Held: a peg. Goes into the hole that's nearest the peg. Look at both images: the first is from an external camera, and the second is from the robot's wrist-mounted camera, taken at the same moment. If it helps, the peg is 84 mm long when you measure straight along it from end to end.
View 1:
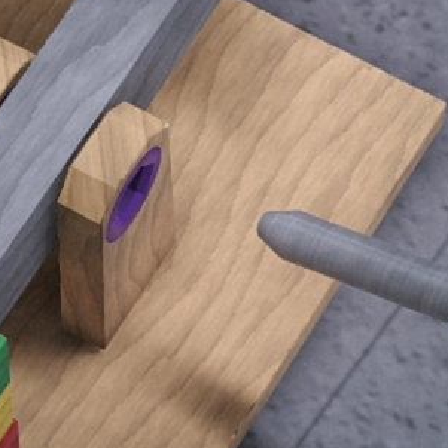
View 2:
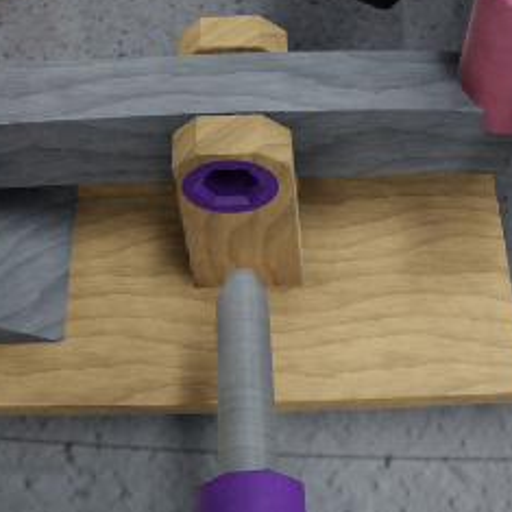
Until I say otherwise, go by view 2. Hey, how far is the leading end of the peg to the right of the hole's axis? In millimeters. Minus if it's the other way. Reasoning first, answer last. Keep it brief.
Leading end at [241, 275], hole at [230, 186]
Gap along the axis ≈ 21.7 mm
Pushed straight in, it lands at [240, 160]
Its miss has a component of 10.4 px to the right
Scale that way ≈ 5.83 px/mm
Offset = 10.4 / 5.83 = 1.8 mm
Final answer: 1.8

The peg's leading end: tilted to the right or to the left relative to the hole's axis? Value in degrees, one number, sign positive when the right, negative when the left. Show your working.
Leading end at [241, 275]
30 mm back along its center line: [248, 449]
If it were straight, that would be at [243, 464]
The difference has a component of 4.5 px to the right
At about 7.22 px/mm, that's 4.5 / 7.22 = 0.6 mm
Its back end leans asin(0.6 / 30) = 1° that way, so its leading end points to the left
Final answer: -1

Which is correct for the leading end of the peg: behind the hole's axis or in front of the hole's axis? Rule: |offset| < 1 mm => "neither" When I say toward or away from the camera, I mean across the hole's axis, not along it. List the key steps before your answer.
View 2: leading end at [241, 275], hole at [230, 186]
View 1: leading end at [262, 223], hole at [132, 193]
Let g be the gap along the axis, d the offset away from view 2's camera, and s the offset to the right in view 2
s ≈ 1.8 mm
In view 2 it looks 13.7 mm out along the axis: 0.84 g + 0.55 d = 13.7
In view 1 it looks -5.3 mm across the axis (down is positive): 0.45 d - 0.89 s = -5.3
Solving: g = 21.7 mm, d = -8.2 mm
Final answer: in front

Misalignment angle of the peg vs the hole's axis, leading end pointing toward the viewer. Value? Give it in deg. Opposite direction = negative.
-11
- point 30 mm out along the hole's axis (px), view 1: [300, 282]
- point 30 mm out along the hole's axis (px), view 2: [230, 344]
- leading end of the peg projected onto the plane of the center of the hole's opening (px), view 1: [139, 159]

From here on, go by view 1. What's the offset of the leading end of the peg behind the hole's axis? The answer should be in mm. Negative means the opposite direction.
-6.4

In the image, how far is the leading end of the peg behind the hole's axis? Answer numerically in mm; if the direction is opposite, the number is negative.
-6.4

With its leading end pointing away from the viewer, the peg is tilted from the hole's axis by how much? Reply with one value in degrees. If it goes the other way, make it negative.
9

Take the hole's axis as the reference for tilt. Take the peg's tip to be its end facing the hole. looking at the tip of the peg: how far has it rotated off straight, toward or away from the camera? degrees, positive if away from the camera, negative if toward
+9°
